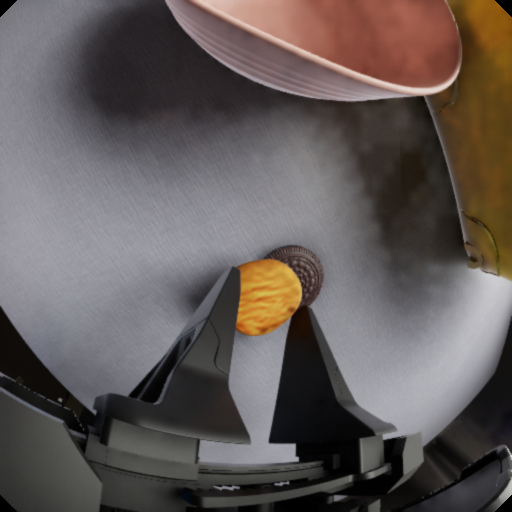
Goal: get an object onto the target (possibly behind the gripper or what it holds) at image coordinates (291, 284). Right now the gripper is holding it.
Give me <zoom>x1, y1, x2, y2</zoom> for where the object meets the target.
<zoom>100, 130, 350, 380</zoom>
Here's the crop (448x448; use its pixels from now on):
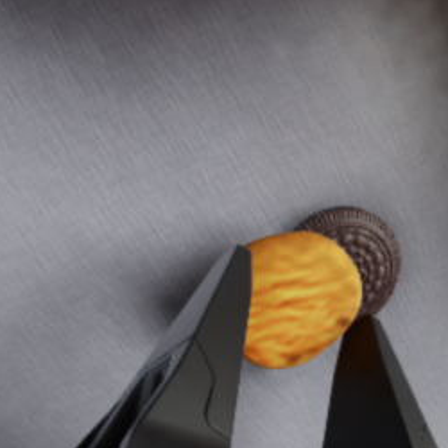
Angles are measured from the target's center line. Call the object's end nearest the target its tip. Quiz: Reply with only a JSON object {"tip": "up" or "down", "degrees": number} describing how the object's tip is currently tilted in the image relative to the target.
{"tip": "up", "degrees": 7}
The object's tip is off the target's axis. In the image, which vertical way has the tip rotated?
Up
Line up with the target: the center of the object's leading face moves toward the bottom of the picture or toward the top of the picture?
Up
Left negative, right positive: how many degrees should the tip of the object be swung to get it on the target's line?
3°
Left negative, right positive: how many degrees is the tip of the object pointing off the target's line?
-3°
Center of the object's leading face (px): (284, 299)
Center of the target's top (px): (343, 276)
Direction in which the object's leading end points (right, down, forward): [-0.26, -0.36, 0.90]
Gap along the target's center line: 10.2 mm
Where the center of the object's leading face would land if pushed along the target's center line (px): (277, 286)
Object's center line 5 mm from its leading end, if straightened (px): (288, 306)
